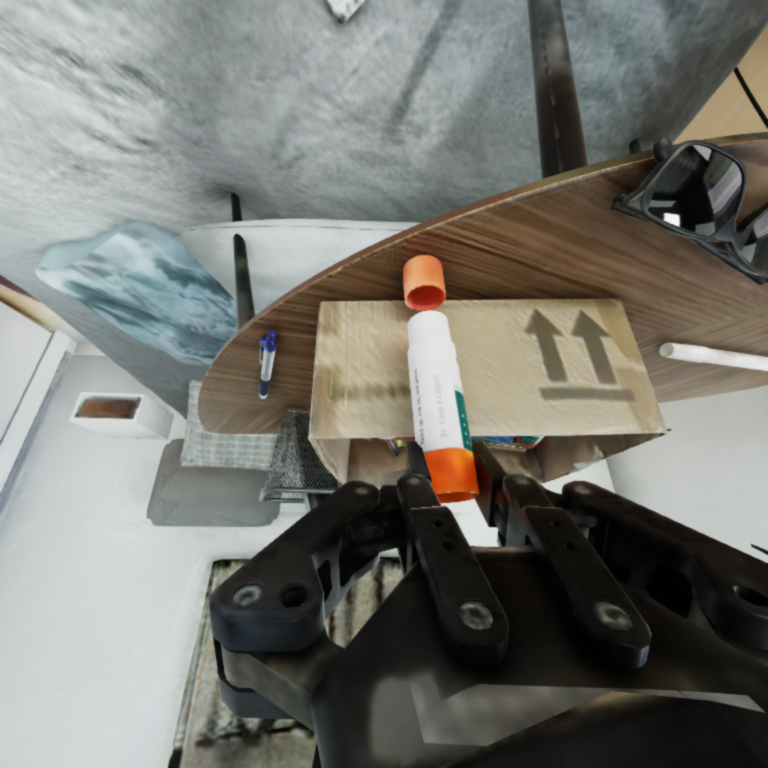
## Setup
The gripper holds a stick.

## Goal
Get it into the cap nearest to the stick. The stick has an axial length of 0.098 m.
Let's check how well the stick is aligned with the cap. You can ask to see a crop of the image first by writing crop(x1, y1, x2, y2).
crop(290, 230, 560, 500)
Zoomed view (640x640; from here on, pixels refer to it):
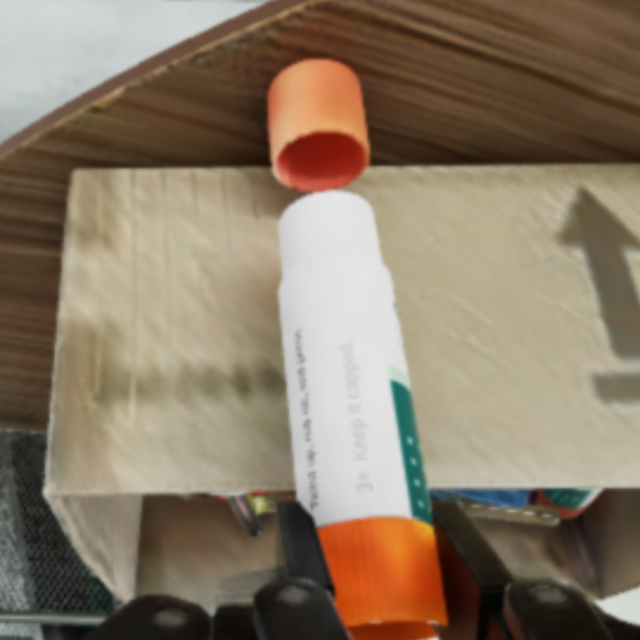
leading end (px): (325,223)
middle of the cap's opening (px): (320,162)
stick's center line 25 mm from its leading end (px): (337,307)
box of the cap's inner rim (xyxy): [276, 132, 365, 189]
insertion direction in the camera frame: [-0.03, -0.90, 0.43]
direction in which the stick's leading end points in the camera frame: [-0.04, -0.87, 0.49]
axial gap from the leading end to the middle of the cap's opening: 25 mm
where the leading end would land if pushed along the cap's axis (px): (318,144)
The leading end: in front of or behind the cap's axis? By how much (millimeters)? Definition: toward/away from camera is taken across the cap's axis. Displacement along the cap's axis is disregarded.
7 mm in front
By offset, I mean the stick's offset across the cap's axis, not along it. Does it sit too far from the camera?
No.
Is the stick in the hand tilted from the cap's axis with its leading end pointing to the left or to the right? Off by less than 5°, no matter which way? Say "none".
none
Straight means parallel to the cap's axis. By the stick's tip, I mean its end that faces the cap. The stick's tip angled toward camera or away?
away
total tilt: 4.1°
